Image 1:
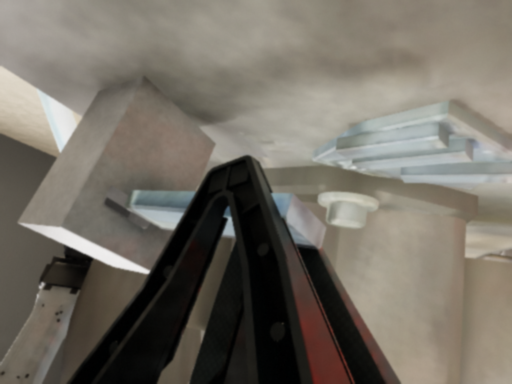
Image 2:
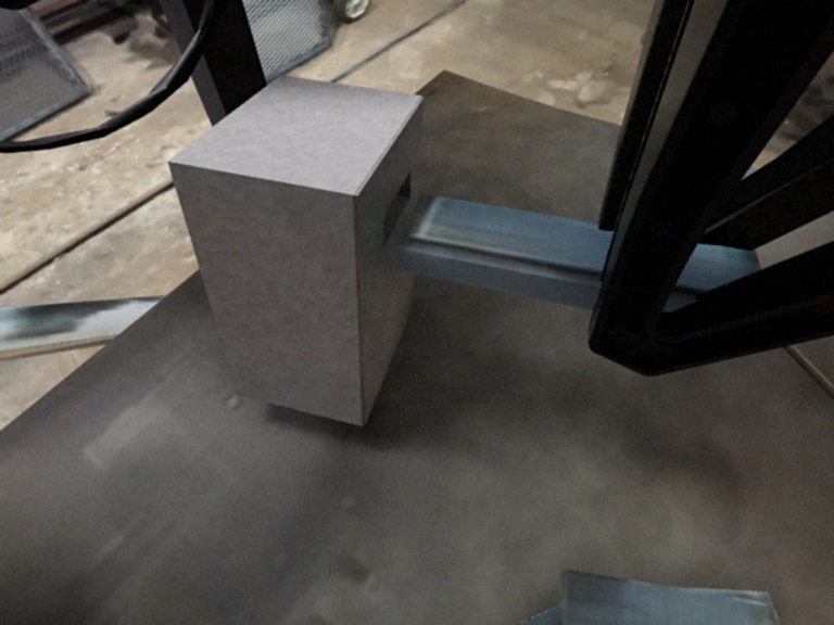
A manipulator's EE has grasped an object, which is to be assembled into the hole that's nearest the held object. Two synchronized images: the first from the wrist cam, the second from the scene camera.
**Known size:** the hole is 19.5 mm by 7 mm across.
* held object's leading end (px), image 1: [148, 210]
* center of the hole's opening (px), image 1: [129, 208]
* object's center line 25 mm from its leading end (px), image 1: [198, 215]
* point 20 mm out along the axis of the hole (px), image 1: [166, 209]
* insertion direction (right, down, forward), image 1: [-0.78, 0.01, 0.62]
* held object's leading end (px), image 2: [410, 228]
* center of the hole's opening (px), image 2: [397, 206]
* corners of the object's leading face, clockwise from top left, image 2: [423, 190], [422, 216], [395, 270], [395, 243]
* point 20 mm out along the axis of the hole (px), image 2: [496, 224]
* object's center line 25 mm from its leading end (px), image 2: [538, 252]
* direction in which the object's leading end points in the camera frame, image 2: [-0.96, -0.21, 0.18]
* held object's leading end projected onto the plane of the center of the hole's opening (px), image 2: [391, 225]
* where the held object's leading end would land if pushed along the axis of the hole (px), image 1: [141, 210]
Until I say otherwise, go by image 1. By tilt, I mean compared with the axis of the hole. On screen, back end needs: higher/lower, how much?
Higher, 1.7°
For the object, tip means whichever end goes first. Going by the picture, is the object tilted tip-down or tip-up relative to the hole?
tip-up
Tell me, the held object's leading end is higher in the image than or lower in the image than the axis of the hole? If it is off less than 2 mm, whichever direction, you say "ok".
ok
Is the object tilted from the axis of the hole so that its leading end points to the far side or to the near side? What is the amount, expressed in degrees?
0.6° to the near side
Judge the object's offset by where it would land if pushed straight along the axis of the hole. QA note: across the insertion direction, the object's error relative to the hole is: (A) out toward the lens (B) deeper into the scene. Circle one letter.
B
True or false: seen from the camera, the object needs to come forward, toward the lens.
True
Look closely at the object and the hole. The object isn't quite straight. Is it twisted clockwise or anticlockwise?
anticlockwise
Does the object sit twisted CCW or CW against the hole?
It sits twisted 1.7° CCW.
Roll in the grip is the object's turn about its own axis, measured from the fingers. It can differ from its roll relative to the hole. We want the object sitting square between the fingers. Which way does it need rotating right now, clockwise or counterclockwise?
It needs rotating counterclockwise, by 1.7°.
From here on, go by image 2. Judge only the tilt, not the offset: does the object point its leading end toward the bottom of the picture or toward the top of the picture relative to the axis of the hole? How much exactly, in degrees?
0.3° down
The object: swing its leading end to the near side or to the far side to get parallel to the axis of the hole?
near side
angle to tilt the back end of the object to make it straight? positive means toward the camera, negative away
-1.8°
